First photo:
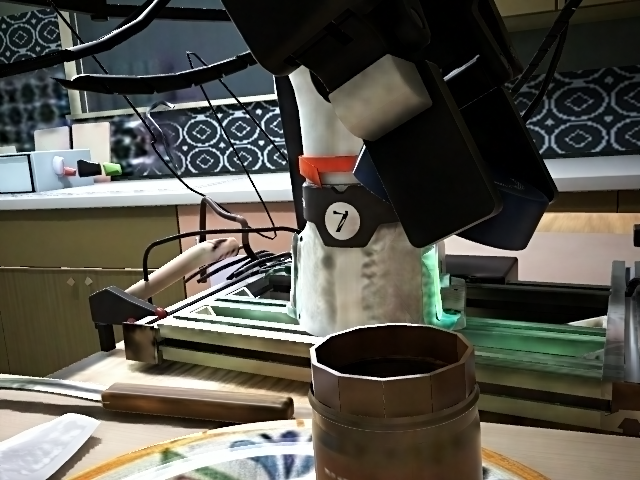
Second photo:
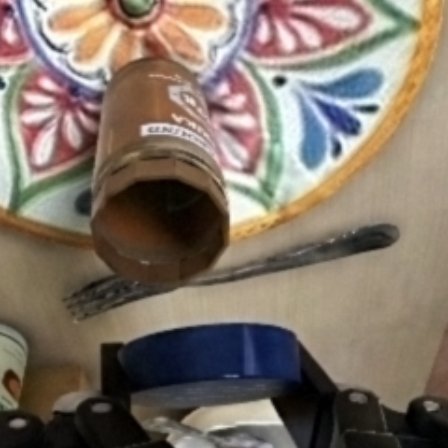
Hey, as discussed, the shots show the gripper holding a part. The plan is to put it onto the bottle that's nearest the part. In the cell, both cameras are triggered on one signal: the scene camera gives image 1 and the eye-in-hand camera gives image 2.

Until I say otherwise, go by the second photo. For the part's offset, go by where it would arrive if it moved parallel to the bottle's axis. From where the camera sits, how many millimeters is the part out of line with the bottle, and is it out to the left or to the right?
11.6 mm, to the right
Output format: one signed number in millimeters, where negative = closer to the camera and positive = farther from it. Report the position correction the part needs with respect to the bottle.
-11.9
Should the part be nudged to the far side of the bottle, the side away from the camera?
No
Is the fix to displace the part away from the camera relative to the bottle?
No
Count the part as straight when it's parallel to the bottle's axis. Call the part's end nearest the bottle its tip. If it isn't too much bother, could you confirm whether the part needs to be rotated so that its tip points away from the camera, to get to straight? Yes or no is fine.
Yes
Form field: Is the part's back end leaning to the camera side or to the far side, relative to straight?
The back end leans 27.1° to the far side.
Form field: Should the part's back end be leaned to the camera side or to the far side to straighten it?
The back end should be leaned 27.1° to the camera side.
